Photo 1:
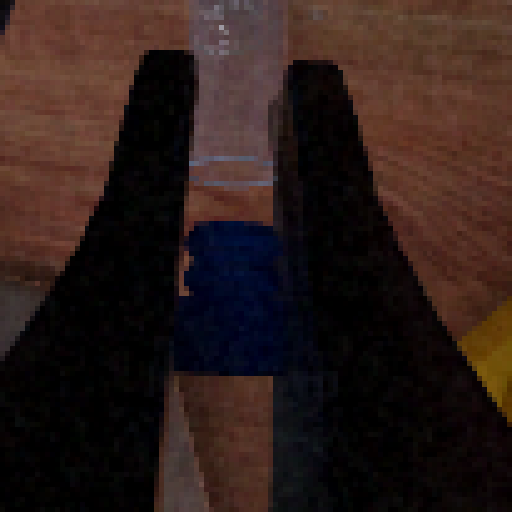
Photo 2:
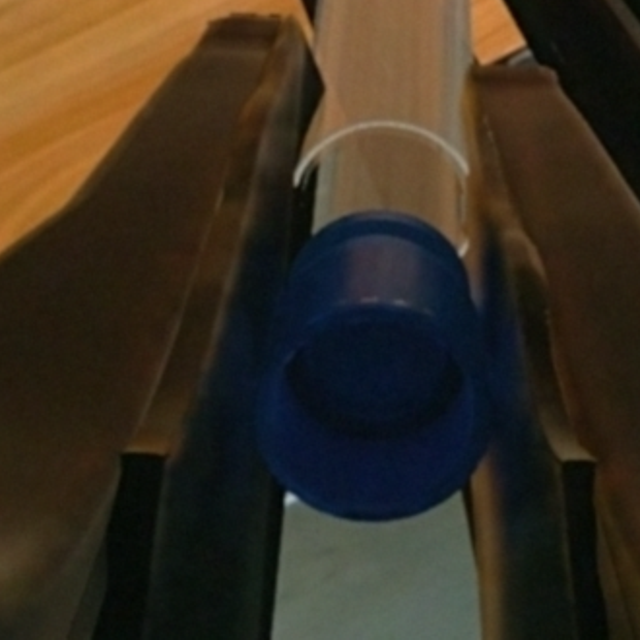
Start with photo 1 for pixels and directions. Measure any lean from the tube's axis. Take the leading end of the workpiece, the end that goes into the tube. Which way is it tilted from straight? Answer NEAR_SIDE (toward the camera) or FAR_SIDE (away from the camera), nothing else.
NEAR_SIDE
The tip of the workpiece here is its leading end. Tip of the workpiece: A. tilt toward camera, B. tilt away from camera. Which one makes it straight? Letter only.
B
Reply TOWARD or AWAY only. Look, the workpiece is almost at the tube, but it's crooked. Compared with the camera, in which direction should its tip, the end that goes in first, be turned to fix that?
AWAY
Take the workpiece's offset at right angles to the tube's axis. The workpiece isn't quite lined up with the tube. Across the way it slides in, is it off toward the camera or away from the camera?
toward
